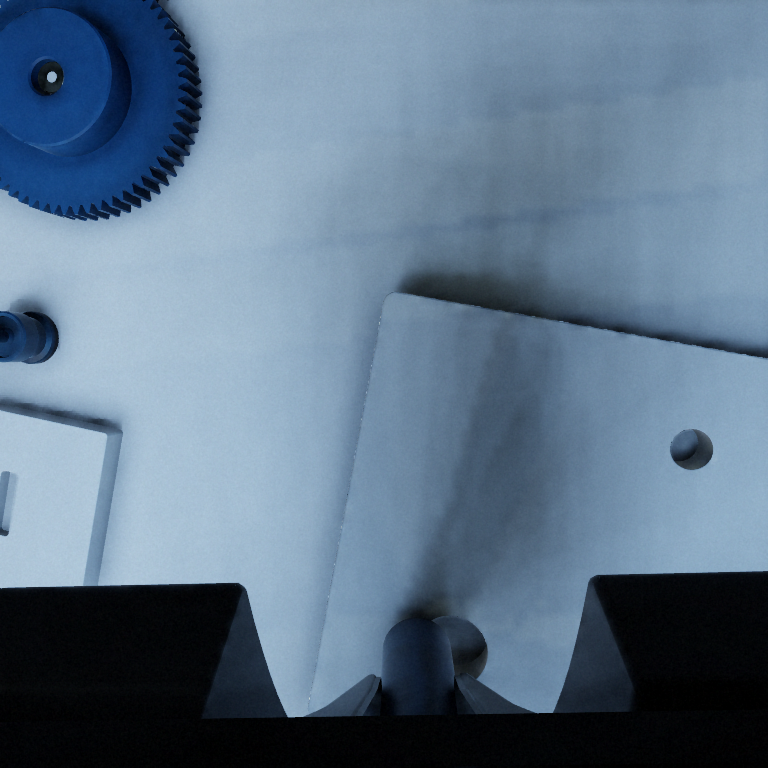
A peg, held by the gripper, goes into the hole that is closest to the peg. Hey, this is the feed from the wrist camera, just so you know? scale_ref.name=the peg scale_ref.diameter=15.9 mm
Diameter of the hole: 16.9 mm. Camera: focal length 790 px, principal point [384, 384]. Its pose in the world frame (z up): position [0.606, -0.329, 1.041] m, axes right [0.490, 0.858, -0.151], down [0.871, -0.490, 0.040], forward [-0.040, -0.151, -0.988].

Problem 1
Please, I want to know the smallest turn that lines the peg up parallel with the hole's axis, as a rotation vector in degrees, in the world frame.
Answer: [6, -4, 0]

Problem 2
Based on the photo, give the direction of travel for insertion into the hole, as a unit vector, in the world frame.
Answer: [0.00, 0.00, -1.00]

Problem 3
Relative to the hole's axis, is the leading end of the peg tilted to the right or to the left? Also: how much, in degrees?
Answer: 7° left

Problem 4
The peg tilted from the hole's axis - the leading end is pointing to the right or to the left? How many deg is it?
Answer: 7° left

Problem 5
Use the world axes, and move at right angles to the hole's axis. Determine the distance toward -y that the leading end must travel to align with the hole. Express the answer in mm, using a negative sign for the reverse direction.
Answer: -6.0

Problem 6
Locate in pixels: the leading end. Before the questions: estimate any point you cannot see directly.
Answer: [416, 650]

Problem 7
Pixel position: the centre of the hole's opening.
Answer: [450, 651]

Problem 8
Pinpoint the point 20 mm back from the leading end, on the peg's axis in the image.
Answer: [417, 687]

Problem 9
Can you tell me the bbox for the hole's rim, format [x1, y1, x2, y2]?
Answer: [415, 616, 486, 687]

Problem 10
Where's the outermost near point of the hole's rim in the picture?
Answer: [459, 617]

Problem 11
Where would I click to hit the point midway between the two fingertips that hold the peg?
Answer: [414, 692]

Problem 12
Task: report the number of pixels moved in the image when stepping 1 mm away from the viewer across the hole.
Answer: 4.1

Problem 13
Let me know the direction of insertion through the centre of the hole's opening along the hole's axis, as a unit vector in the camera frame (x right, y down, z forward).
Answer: [0.15, -0.04, 0.99]

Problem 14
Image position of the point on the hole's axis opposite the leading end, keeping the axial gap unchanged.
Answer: [449, 657]

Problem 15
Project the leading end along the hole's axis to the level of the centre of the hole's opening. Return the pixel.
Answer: [418, 644]
